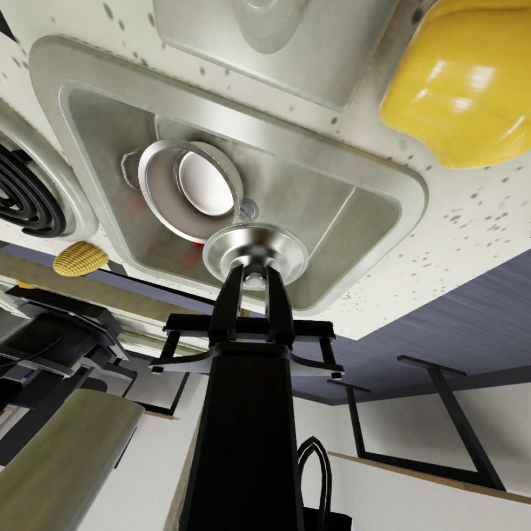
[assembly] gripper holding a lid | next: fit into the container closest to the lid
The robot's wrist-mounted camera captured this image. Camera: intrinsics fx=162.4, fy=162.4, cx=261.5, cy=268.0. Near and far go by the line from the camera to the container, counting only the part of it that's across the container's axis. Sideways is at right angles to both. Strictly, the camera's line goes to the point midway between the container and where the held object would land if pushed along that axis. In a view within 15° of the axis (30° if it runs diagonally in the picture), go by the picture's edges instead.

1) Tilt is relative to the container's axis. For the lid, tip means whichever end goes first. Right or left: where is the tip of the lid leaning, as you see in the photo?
left
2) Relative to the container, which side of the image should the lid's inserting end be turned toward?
Right
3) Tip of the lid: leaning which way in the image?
Left
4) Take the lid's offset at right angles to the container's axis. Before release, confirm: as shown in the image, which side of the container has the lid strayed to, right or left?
Right
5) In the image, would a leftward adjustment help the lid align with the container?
Yes
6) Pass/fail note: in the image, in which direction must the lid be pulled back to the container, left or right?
Left
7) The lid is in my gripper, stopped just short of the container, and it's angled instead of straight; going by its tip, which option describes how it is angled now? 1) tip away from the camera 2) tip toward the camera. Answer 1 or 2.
2
